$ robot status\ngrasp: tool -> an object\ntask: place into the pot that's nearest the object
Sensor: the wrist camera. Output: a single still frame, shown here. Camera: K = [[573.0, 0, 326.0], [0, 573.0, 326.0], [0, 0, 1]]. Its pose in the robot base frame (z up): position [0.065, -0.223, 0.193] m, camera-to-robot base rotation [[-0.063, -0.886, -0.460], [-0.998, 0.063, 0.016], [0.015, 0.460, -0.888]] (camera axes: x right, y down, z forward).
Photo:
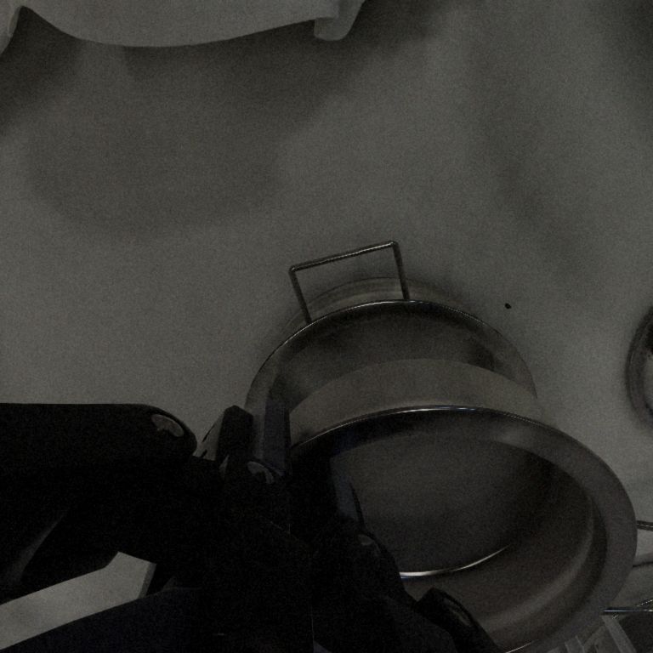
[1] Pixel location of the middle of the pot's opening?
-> [390, 434]
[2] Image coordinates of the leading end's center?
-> [412, 478]
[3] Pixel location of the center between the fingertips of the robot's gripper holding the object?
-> [280, 449]
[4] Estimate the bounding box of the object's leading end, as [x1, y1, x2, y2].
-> [267, 355, 562, 573]
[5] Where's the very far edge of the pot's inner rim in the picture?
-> [409, 527]
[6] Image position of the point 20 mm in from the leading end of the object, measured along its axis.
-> [421, 535]
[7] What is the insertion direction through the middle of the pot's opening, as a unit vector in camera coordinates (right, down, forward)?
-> [-0.02, -0.46, 0.89]
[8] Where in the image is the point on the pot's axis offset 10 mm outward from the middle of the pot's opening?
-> [393, 454]
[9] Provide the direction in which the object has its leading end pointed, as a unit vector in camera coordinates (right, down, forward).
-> [0.02, -0.50, 0.86]
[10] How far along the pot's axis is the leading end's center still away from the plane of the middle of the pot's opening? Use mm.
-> 26.7 mm
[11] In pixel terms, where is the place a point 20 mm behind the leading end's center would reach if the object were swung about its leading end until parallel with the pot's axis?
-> [424, 532]
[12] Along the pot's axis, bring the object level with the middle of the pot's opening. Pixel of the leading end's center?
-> [400, 422]
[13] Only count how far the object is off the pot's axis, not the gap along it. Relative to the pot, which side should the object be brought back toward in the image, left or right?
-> Left
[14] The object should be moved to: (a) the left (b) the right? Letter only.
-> a
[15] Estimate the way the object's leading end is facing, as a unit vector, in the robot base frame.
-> [0.04, -0.04, -1.00]
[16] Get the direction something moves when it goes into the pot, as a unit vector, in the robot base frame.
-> [0.00, 0.00, -1.00]
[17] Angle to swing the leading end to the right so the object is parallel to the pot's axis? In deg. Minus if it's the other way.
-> -3
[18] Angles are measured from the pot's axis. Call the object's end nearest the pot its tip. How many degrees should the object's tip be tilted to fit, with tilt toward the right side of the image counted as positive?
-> -3°
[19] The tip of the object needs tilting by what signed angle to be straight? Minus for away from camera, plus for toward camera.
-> -2°
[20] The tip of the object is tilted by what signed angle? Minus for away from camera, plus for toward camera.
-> +2°
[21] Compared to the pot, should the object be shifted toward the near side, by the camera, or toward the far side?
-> Toward the far side, 4.4 mm.
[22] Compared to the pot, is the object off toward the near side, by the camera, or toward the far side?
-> Toward the near side, 4.4 mm.
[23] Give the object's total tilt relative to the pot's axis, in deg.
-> 3
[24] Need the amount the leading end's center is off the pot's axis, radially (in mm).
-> 6.1
